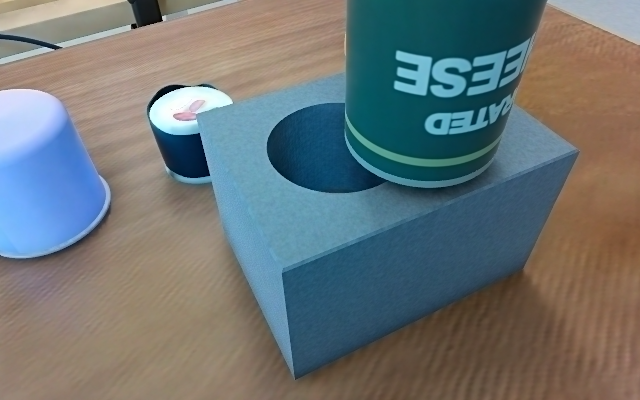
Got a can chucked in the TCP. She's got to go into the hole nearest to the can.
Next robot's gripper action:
Swing the can's top 3° away from the camera, pivoting on its lower end. Move the can 22.2 mm left and 2.4 mm away from the camera. Then guide it straight in.
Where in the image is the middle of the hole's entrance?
(337, 143)
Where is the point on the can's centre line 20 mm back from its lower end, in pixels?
(430, 69)
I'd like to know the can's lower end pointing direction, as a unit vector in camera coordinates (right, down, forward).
[0.03, 0.67, 0.75]
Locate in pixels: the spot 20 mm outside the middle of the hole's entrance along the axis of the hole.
(338, 81)
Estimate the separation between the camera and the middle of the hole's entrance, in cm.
13.7 cm
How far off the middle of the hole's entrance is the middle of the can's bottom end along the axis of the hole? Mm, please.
6.8 mm
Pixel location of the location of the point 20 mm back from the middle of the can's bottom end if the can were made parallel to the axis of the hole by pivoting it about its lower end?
(430, 67)
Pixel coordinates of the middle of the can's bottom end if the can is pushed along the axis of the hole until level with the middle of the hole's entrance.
(416, 154)
